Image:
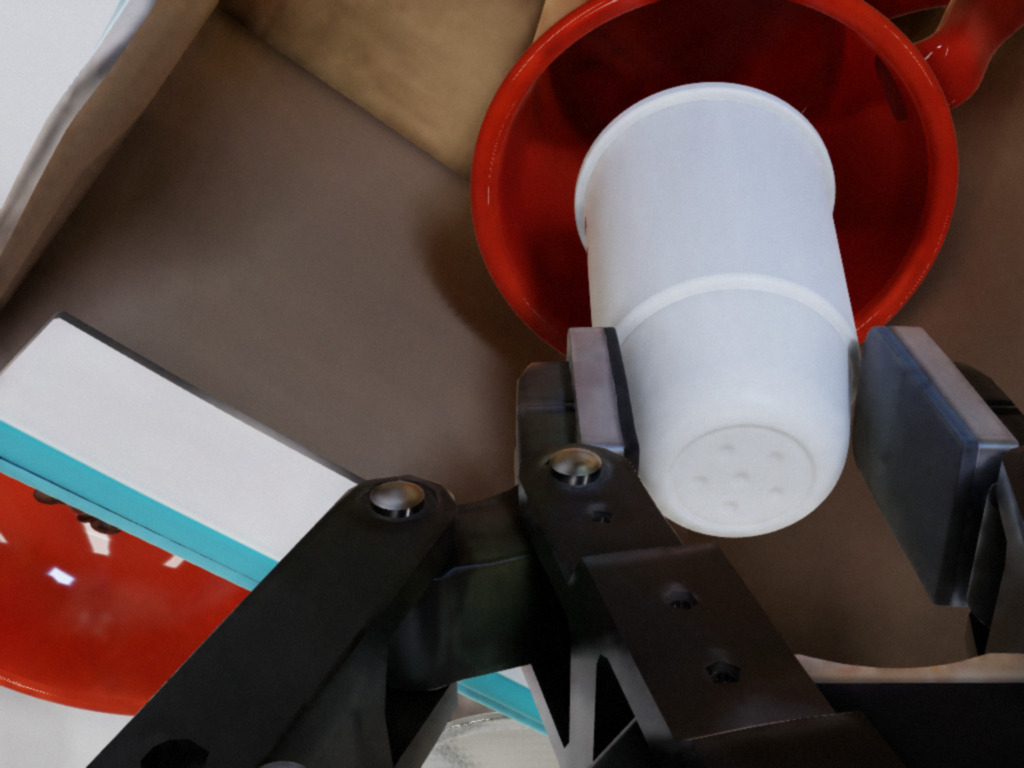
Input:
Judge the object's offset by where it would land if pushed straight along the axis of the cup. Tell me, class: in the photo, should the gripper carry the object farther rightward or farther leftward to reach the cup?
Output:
It should carry it farther rightward.
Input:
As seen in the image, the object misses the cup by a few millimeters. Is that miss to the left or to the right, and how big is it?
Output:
To the left, 1.0 mm
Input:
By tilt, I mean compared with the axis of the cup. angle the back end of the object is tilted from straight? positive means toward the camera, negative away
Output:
-2.5°
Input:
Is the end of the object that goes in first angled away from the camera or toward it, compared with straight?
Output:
toward
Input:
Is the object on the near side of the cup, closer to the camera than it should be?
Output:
Yes
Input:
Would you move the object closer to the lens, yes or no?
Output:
No
